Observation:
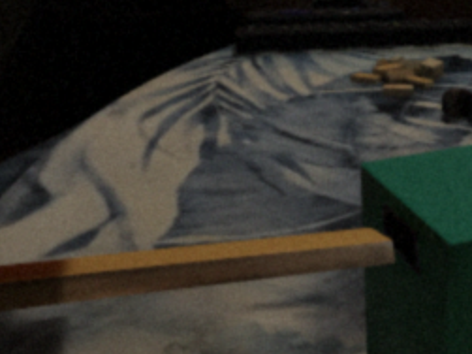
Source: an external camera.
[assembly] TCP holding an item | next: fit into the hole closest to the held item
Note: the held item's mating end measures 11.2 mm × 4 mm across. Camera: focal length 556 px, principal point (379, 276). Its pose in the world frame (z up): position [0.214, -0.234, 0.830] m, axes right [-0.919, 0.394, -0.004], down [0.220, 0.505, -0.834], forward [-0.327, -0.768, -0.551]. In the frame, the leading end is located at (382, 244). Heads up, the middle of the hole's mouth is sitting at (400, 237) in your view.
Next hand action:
Tilt the item's tail end 5.4° down in the image, pivoting on its leading end. Twist it 12.3° clockwise, as seen from its tail end. Shift the item 2 mm farther from the camera. Then slide it straight in.
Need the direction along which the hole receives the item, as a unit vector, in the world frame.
[-1.00, 0.00, 0.00]
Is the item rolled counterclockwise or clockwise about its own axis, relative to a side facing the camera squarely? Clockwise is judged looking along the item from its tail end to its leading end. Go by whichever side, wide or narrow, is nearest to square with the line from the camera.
clockwise
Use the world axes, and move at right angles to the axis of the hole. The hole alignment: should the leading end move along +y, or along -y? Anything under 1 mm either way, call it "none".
-y
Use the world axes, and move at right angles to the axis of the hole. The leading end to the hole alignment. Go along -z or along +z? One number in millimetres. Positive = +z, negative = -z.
-1
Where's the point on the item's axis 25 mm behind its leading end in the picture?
(245, 260)
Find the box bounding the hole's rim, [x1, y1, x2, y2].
[386, 209, 416, 269]
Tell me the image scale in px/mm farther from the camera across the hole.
2.0
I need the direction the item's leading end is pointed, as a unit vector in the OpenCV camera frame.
[0.92, -0.13, 0.36]
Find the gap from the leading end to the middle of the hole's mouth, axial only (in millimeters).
4
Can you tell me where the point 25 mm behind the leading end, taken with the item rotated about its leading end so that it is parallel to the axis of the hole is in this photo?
(247, 274)
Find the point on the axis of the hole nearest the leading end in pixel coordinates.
(379, 242)
